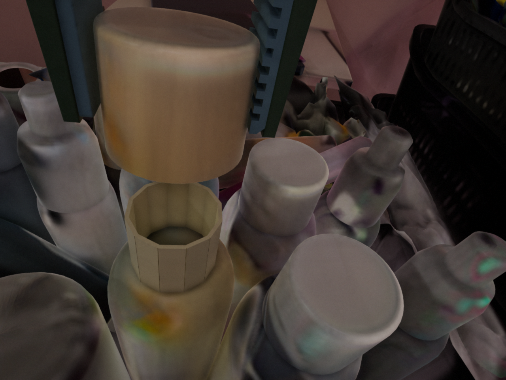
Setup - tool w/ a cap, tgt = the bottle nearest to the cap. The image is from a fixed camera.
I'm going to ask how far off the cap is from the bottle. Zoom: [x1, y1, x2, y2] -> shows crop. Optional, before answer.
[20, 0, 330, 310]
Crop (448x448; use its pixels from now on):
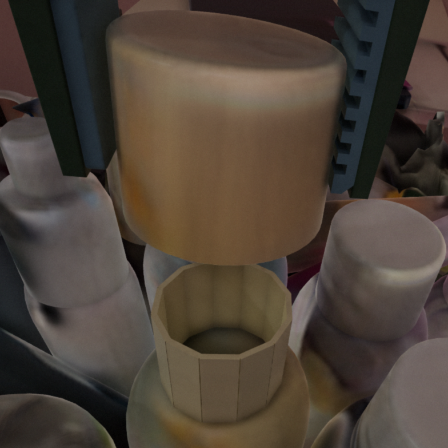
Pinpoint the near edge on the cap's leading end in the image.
[226, 267]
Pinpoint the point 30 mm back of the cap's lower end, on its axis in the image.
[230, 52]
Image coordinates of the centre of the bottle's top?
[225, 303]
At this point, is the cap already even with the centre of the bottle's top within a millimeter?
no
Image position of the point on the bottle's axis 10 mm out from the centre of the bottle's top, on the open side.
[225, 274]
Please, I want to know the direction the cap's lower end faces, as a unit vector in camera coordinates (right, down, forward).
[-0.17, 0.77, 0.61]
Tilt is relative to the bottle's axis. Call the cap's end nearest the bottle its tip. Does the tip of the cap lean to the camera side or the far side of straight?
It leans to the camera side, by 5.0°.
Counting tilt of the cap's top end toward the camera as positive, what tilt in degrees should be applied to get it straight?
5.0°
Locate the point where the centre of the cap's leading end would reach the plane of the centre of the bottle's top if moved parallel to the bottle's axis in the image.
[226, 296]
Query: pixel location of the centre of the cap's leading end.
[227, 208]
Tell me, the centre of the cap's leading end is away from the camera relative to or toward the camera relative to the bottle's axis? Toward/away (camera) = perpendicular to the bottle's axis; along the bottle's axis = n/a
away
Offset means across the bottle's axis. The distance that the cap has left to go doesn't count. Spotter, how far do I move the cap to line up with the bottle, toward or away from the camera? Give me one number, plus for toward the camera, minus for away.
+2 mm
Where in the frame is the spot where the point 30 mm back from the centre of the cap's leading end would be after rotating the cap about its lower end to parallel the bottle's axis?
[230, 57]
